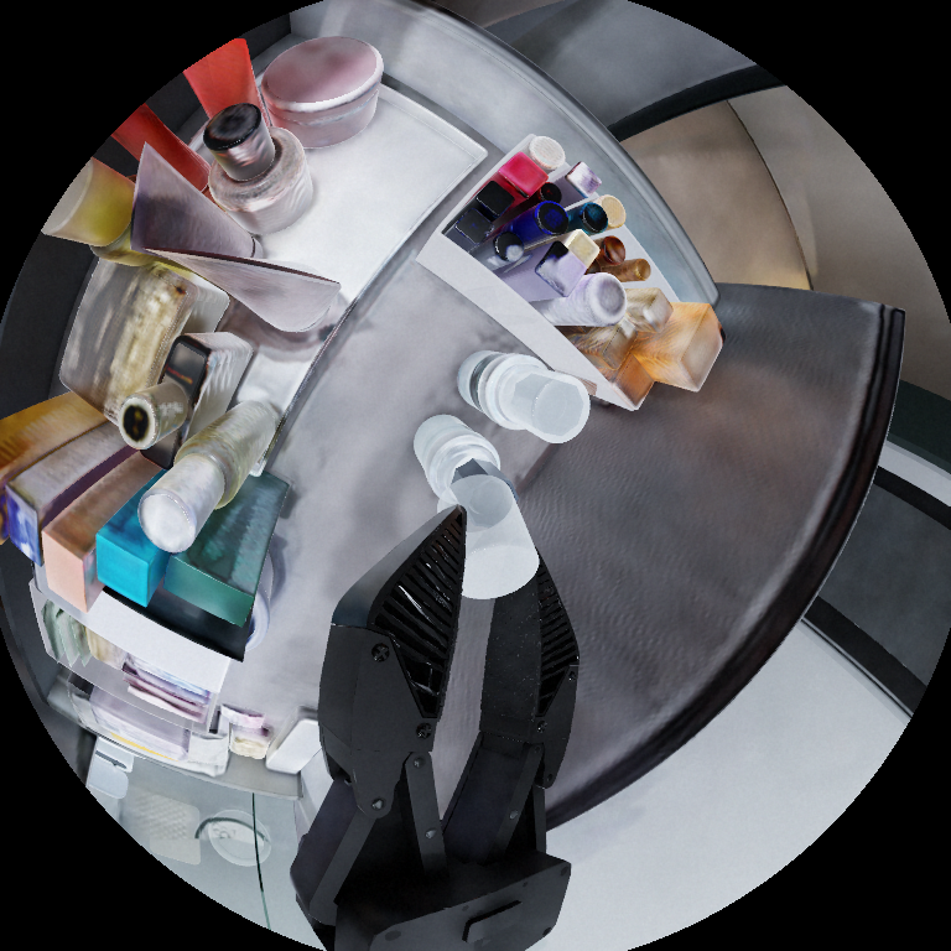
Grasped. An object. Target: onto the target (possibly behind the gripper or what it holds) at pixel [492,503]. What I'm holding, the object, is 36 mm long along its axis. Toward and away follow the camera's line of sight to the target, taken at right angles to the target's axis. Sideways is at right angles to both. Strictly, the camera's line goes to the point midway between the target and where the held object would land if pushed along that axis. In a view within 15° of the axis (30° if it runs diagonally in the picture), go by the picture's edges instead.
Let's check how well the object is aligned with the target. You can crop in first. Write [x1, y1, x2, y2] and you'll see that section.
[380, 400, 580, 600]
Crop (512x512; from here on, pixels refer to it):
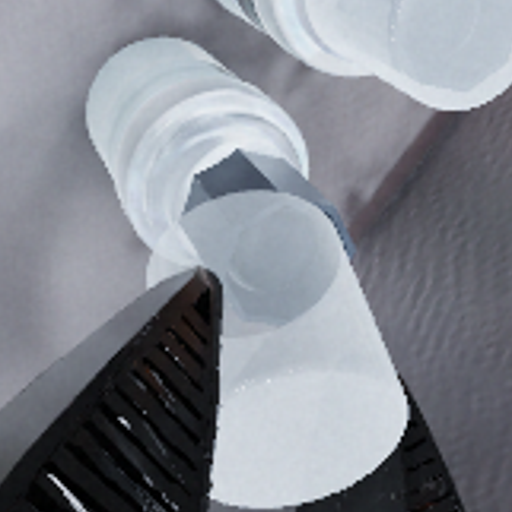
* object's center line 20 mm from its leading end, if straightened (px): (291, 333)
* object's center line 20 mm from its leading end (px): (271, 360)
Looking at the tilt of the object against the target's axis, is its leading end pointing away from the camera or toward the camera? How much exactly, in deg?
7 degrees toward
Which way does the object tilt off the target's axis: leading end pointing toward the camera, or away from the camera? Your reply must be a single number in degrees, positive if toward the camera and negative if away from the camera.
+7
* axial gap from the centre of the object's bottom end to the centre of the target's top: 10 mm
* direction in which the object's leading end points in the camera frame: [-0.19, -0.60, 0.78]
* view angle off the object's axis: 43 degrees
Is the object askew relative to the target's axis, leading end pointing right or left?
right
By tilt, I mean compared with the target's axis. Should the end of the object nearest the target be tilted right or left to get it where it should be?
left
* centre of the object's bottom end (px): (245, 269)
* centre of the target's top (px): (287, 264)
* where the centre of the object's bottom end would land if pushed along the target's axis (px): (226, 244)
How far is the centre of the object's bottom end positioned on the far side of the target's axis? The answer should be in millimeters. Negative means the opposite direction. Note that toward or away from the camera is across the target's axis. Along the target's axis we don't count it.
-11
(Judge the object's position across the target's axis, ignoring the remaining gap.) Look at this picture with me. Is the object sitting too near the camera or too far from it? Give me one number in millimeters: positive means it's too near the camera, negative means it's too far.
+11 mm
